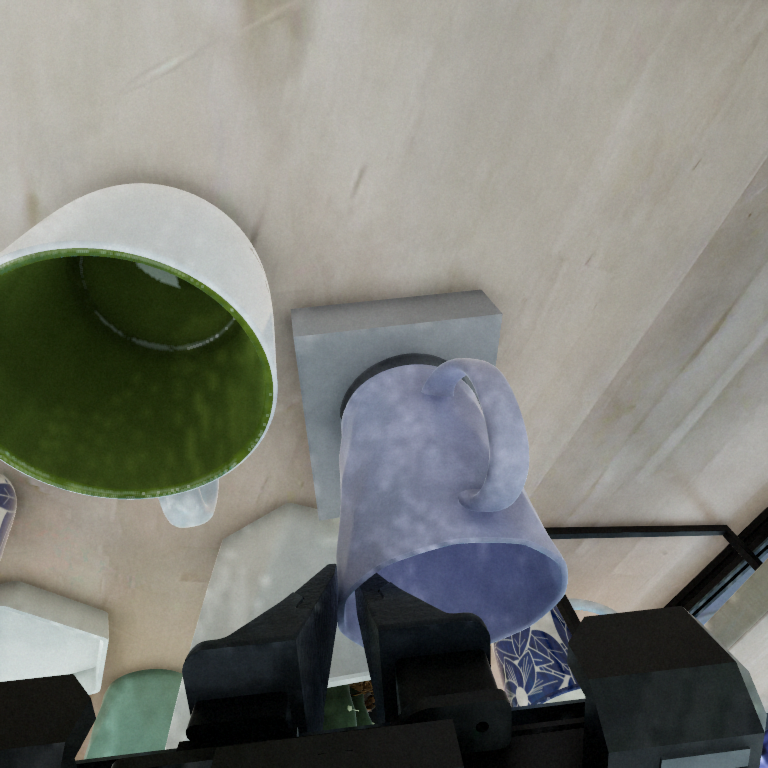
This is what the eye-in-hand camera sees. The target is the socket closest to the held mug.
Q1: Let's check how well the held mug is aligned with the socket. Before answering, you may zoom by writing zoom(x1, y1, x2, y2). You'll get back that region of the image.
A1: zoom(170, 240, 620, 690)
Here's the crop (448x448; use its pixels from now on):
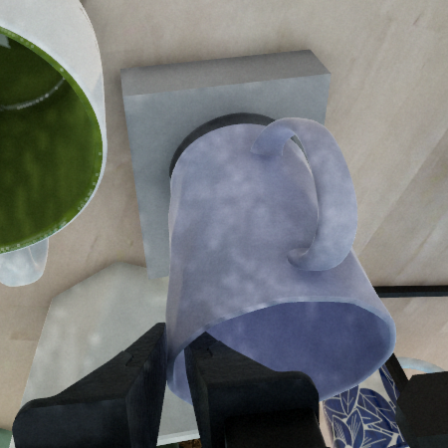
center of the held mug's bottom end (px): [238, 175]
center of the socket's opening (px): [234, 169]
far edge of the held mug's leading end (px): [253, 215]
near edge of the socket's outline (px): [214, 118]
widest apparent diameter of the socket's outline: 132 px
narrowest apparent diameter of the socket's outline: 101 px
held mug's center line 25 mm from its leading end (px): [246, 211]
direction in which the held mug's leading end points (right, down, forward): [-0.12, -0.64, 0.76]
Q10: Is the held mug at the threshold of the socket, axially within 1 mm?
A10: no
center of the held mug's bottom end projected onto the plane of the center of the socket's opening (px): [232, 161]
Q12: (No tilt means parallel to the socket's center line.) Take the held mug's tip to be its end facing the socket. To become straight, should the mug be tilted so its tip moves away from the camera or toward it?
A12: It should be tilted so its tip moves away from the camera.
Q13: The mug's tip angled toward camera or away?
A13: toward
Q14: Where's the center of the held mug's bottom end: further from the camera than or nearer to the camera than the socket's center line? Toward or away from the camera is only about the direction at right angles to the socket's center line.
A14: nearer
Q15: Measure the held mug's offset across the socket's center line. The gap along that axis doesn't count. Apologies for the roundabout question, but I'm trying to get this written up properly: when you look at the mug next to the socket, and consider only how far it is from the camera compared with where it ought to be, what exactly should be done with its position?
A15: Move it farther from the camera
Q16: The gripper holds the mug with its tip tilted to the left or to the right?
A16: The tip is tilted to the right.
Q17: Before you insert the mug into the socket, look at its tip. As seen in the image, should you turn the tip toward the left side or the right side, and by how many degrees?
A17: The left side, 6 degrees
